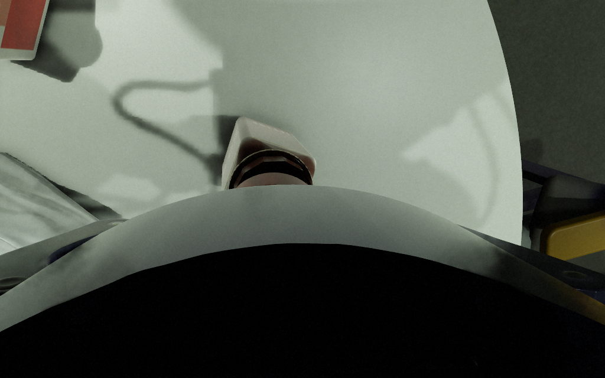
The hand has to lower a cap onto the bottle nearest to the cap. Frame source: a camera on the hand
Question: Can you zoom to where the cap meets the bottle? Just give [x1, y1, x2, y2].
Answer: [190, 110, 360, 280]
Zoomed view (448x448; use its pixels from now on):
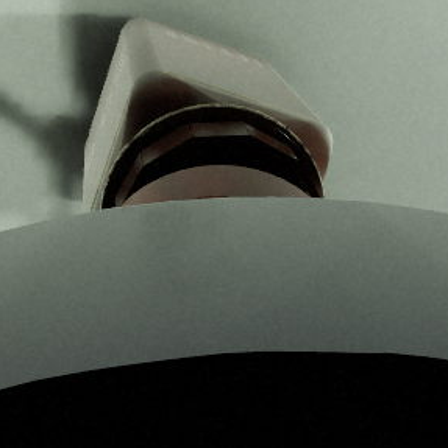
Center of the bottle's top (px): (222, 237)
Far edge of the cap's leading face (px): (255, 394)
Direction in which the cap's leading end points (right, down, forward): [-0.07, -0.37, 0.93]
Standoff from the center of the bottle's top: 10.3 mm
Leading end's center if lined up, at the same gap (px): (230, 258)
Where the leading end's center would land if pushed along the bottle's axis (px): (213, 265)
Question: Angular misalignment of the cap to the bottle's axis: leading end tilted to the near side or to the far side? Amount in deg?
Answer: Near side, 1°
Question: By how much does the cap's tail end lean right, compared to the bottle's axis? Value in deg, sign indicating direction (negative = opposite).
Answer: -7
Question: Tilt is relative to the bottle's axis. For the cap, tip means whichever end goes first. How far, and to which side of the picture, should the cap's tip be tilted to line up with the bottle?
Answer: 7° to the left
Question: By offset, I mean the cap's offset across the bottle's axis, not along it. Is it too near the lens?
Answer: No
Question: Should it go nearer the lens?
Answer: Yes
